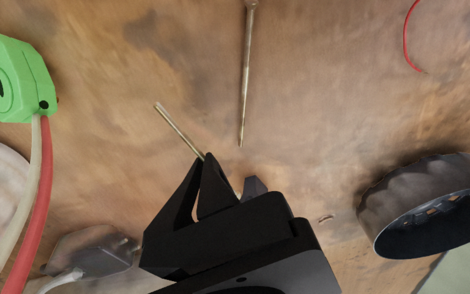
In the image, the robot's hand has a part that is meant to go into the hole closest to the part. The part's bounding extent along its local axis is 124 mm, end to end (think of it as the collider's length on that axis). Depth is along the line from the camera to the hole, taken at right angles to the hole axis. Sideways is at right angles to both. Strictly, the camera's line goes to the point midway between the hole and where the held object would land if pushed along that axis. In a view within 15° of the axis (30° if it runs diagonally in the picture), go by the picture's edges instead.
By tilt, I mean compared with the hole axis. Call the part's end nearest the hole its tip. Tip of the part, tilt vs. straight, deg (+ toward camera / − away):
-11°
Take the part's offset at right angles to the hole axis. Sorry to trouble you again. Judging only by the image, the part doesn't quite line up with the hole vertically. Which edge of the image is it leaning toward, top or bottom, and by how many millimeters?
Bottom, 4.6 mm
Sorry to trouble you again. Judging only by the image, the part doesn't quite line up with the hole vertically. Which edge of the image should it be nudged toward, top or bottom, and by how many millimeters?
Top, 4.6 mm
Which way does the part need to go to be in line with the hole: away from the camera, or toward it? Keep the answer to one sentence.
It needs to go toward the camera.
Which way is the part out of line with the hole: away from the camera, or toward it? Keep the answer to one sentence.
It is out of line away from the camera.
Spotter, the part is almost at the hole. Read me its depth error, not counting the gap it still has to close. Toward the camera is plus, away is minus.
-4.3 mm
